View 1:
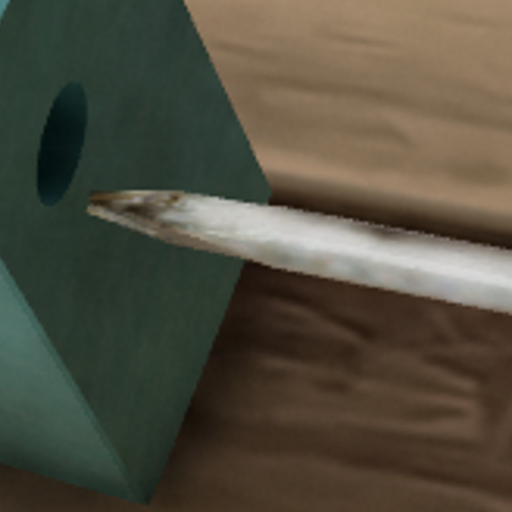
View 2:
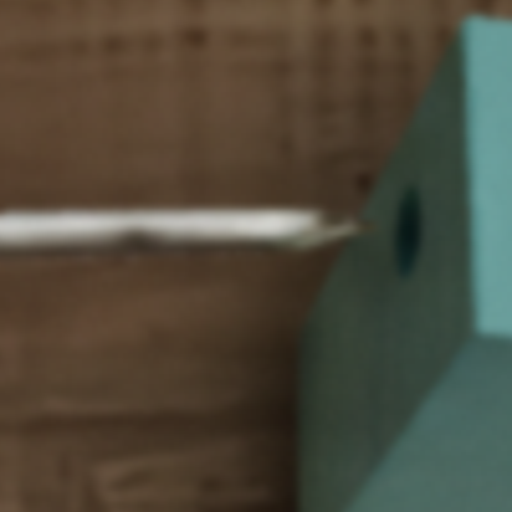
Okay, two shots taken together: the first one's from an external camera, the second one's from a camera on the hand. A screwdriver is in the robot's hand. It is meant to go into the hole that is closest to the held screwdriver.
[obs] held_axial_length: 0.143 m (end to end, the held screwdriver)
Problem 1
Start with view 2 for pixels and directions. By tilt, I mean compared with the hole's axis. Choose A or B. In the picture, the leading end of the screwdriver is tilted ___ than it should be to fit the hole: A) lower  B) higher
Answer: B
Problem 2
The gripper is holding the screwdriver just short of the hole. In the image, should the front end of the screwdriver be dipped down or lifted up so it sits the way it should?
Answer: down
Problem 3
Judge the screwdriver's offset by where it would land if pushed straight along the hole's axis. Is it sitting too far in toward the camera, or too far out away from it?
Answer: Too far out away from it
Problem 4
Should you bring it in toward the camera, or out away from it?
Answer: In toward the camera
